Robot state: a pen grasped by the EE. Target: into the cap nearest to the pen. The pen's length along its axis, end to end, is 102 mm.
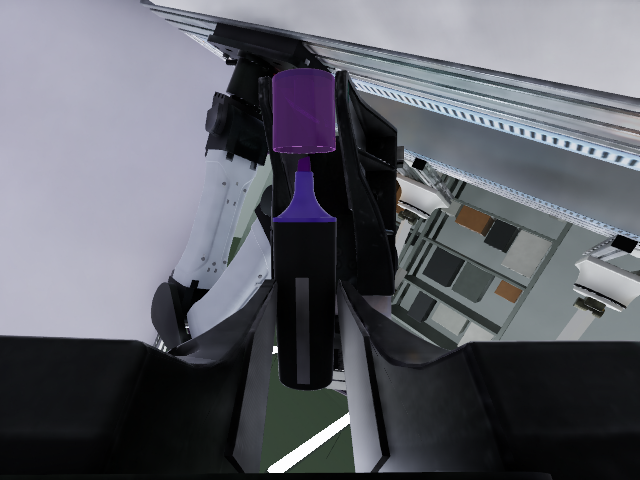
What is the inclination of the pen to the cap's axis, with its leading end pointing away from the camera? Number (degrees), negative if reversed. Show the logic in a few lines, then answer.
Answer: If it were straight, the pen would be seen about 81° from end-on
It's seen about 81° from end-on
Its tail end leans 81 - 81 = 0°
Answer: 0
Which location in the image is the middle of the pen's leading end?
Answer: (304,156)
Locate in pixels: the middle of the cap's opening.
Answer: (304,149)
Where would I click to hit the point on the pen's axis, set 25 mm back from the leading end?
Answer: (304,215)
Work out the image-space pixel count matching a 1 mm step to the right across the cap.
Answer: 2.3
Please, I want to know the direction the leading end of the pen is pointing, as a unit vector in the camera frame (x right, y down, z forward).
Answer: [0.00, -1.00, -0.09]
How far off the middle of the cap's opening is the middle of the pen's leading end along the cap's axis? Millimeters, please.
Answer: 3.0 mm
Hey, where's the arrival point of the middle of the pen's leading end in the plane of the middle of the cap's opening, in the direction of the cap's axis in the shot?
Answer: (304,149)
